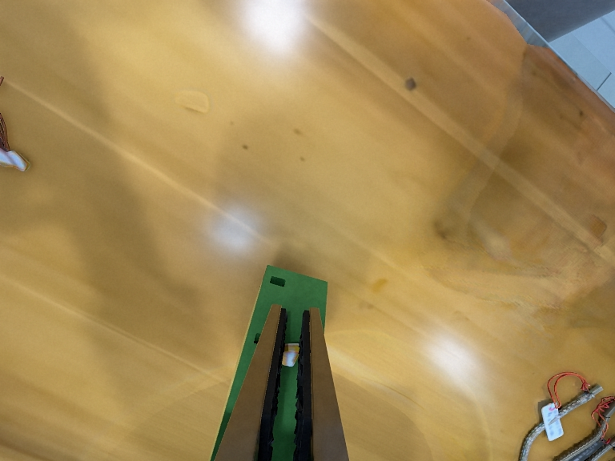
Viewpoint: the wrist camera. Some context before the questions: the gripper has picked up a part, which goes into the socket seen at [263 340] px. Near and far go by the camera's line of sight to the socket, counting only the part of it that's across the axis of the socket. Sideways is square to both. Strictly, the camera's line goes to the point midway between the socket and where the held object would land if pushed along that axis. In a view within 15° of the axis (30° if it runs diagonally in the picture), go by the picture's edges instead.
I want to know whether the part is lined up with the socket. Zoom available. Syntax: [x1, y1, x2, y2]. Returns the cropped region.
[240, 320, 350, 430]
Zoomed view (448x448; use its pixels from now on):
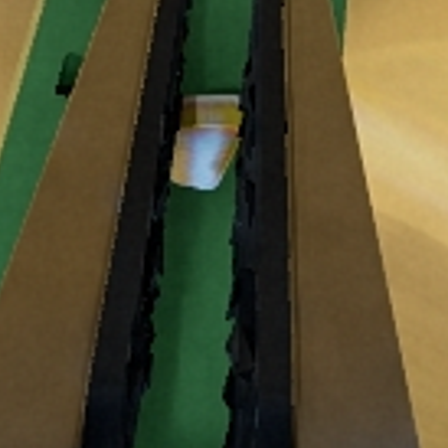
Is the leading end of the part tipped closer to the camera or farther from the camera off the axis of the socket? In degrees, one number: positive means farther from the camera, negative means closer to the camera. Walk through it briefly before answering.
If it were straight, the part would be seen about 22° from end-on
It's seen about 26° from end-on
Its rear end leans 26 - 22 = 4° farther from the camera, so its leading end points closer to the camera
Answer: -4
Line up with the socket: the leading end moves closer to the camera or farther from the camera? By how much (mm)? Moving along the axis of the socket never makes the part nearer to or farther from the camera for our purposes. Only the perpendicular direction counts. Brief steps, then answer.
Leading end at (194, 177), socket at (96, 81)
Gap along the axis ≈ 2.3 mm
Pushed straight in, it lands at (188, 184)
Its miss has a component of 35.6 px closer to the camera
Scale that way ≈ 8.92 px/mm
Offset = 35.6 / 8.92 = 4.0 mm
Answer: Farther, 4.0 mm
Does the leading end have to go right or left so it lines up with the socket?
Left
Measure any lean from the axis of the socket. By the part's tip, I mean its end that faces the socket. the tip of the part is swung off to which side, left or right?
right
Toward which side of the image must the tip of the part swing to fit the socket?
Left
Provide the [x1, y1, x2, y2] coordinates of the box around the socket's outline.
[54, 51, 135, 112]
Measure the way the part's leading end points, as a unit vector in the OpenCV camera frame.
[-0.19, 0.77, 0.61]
